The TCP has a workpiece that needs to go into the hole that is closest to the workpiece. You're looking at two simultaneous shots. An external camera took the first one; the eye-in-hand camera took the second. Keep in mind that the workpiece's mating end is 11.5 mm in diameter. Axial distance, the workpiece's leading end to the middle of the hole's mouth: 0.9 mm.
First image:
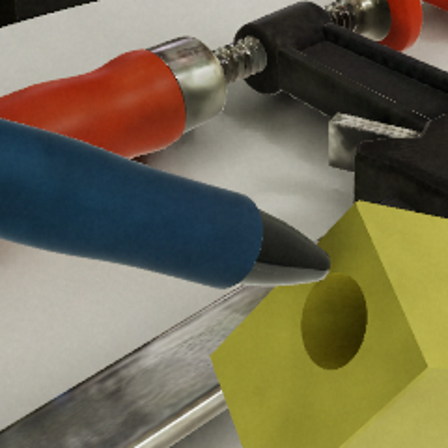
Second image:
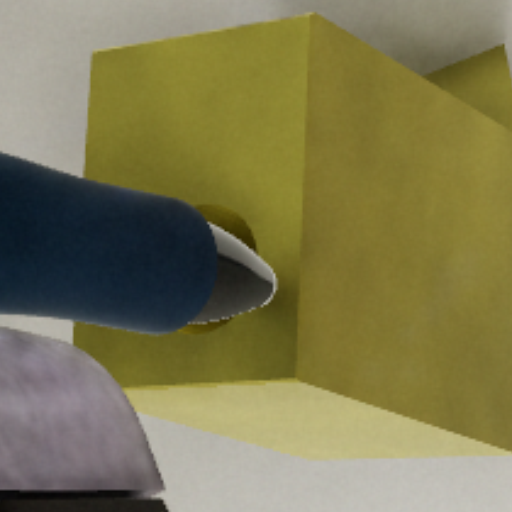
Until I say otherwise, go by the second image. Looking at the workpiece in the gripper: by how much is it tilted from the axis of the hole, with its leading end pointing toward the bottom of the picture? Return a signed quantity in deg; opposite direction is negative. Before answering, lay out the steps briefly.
Leading end at (258, 284)
30 mm back along its center line: (56, 244)
If it were straight, that would be at (55, 205)
The difference has a component of 35.9 px toward the bottom of the picture
At about 12.93 px/mm, that's 35.9 / 12.93 = 2.8 mm
Its tail end leans asin(2.8 / 30) = 5° that way, so its leading end points toward the top of the picture
=> -5

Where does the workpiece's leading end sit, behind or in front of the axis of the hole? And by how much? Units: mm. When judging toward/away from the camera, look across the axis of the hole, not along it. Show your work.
The second image: leading end at (258, 284), hole at (200, 268)
The first image: leading end at (320, 266), hole at (333, 321)
Let g be the gap along the axis, d the offset away from the second image's camera, and s the offset downward in the second image
s ≈ -0.5 mm
In the second image it looks -5.3 mm out along the axis: 0.58 g + 0.81 d = -5.3
In the first image it looks 2.5 mm out along the axis: 0.74 g - 0.21 d - 0.63 s = 2.5
Solving: g = 0.9 mm, d = -7.2 mm
=> in front, 7.2 mm

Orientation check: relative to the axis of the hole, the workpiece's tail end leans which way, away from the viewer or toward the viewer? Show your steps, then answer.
Leading end at (258, 284)
30 mm back along its center line: (56, 244)
If it were straight, that would be at (55, 205)
The difference has a component of 14.5 px toward the viewer
At about 9.91 px/mm, that's 14.5 / 9.91 = 1.5 mm
Its tail end leans asin(1.5 / 30) = 3° that way, so its leading end points away from the viewer
=> toward
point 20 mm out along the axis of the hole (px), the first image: (204, 304)
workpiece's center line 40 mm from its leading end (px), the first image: (56, 193)
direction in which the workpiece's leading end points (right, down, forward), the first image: [0.65, 0.15, 0.74]
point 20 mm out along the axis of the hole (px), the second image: (70, 218)
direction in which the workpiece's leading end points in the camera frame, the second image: [0.59, 0.14, 0.79]
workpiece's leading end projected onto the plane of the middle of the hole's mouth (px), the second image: (263, 286)
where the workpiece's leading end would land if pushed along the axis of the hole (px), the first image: (325, 266)
